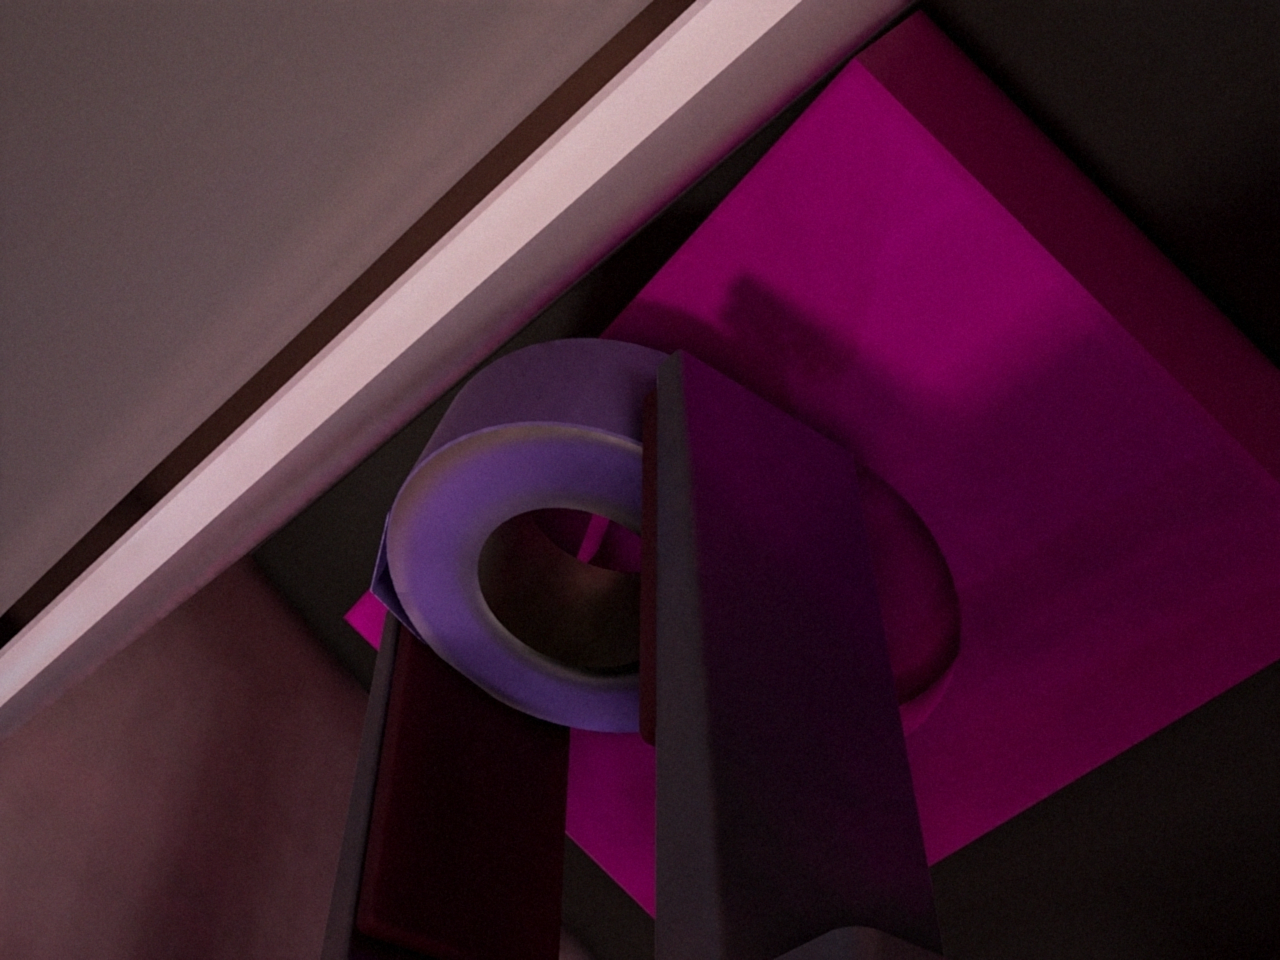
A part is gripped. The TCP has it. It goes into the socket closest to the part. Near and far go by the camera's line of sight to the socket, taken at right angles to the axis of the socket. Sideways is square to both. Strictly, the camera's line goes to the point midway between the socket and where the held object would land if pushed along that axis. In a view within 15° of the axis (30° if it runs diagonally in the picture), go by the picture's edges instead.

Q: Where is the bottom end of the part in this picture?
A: (601, 498)
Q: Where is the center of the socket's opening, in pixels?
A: (751, 602)
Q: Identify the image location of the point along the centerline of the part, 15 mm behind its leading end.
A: (568, 579)
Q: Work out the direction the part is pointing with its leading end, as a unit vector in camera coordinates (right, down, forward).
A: [0.23, -0.59, 0.78]
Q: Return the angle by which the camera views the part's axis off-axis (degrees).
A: 40.2°
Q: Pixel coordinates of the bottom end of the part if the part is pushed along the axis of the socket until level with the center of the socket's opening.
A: (626, 470)
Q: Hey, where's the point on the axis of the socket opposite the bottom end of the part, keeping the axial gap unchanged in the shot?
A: (731, 633)
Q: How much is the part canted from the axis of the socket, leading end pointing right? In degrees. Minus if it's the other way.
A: -12.8
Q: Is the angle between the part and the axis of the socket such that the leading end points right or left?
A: Left
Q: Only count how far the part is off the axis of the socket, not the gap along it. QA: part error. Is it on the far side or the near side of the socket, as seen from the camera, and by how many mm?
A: Near side, 4 mm
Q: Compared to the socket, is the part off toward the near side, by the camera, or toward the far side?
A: Toward the near side, 4 mm.
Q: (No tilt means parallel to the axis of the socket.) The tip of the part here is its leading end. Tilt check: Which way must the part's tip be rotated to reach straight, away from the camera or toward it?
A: The tip must be rotated 2.9° away from the camera.
